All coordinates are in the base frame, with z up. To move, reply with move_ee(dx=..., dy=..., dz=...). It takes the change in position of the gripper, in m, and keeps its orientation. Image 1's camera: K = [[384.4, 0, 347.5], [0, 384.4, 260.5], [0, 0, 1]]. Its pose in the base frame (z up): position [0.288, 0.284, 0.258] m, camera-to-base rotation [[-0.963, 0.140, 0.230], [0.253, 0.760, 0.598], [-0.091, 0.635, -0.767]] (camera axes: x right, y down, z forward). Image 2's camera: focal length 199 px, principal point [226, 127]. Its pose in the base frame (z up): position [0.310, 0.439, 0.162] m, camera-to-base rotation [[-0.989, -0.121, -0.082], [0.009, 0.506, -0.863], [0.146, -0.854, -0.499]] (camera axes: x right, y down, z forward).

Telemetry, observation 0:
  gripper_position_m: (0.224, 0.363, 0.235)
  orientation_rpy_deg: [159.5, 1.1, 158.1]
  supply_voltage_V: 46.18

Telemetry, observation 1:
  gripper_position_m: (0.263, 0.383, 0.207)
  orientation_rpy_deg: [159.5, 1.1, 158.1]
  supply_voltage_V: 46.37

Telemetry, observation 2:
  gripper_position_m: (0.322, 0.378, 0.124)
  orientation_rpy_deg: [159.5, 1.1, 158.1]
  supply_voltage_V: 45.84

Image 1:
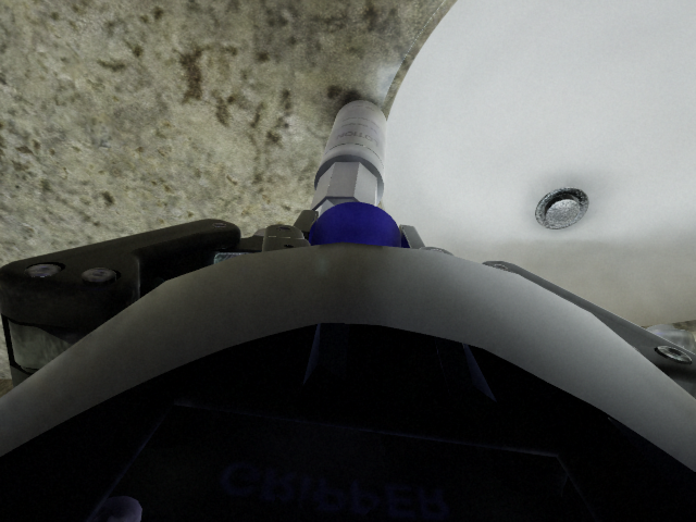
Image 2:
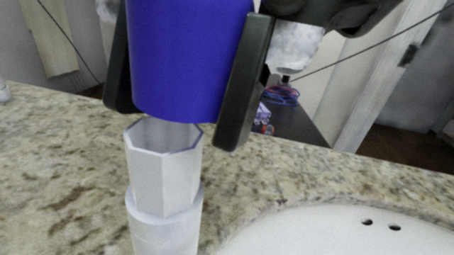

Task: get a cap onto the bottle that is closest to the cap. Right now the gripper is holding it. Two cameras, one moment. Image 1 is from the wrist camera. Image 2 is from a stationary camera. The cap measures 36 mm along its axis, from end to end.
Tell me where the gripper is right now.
(0.322, 0.378, 0.124)
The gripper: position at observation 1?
(0.263, 0.383, 0.207)
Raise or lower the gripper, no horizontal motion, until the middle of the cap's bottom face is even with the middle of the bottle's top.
move_ee(dx=0.000, dy=0.000, dz=-0.015)
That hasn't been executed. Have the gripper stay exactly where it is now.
move_ee(dx=0.000, dy=0.000, dz=0.000)
